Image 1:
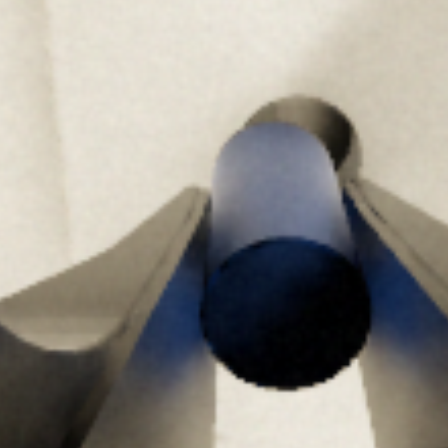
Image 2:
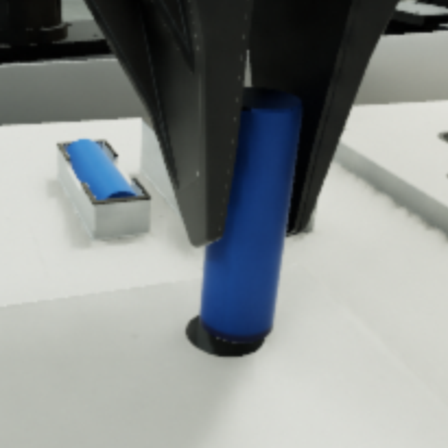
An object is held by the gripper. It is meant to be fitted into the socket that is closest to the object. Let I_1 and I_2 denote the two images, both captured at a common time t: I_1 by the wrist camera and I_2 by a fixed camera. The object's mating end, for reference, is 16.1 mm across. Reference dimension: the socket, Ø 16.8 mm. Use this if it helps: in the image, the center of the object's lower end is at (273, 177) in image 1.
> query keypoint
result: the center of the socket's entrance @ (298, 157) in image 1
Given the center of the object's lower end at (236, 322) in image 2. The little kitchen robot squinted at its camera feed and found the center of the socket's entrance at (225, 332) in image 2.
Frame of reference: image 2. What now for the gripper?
Move the object 2 mm left and 4 mm towards the camera. Then push it straight in.
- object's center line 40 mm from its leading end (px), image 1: (281, 280)
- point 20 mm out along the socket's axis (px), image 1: (305, 199)
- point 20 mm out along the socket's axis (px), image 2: (233, 250)
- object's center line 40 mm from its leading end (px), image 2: (255, 148)
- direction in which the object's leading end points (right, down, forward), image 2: [-0.06, 0.89, 0.46]
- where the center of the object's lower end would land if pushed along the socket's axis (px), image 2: (235, 323)
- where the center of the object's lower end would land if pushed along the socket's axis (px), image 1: (273, 176)
